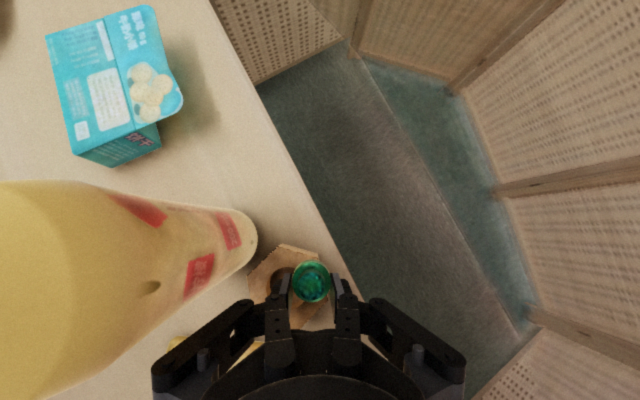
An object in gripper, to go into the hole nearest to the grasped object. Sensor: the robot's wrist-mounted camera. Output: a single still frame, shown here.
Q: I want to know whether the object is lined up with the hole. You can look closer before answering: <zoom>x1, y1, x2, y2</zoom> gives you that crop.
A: <zoom>230, 200, 400, 370</zoom>
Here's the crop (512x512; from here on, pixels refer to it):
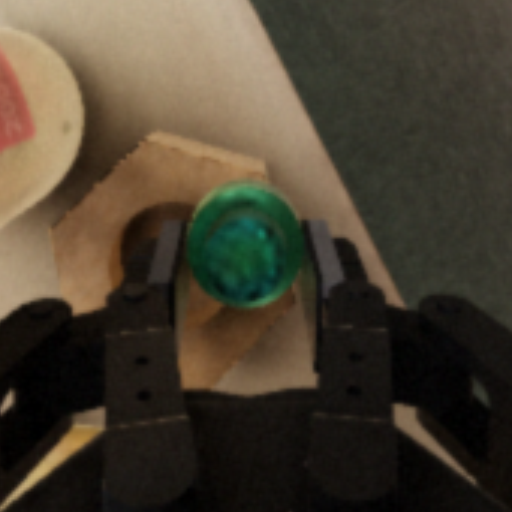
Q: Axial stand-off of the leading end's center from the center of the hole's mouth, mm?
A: Hard to tell from this far: probably 0 to 14 mm. A closer look would settle it.
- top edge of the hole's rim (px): (172, 201)
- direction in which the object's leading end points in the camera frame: [-0.03, 0.11, 0.99]
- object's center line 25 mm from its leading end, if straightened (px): (244, 256)
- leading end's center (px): (245, 234)
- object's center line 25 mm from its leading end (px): (245, 257)
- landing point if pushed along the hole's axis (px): (245, 232)
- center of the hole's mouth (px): (171, 266)
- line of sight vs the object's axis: 12°
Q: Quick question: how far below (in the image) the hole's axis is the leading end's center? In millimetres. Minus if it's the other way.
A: -9.5
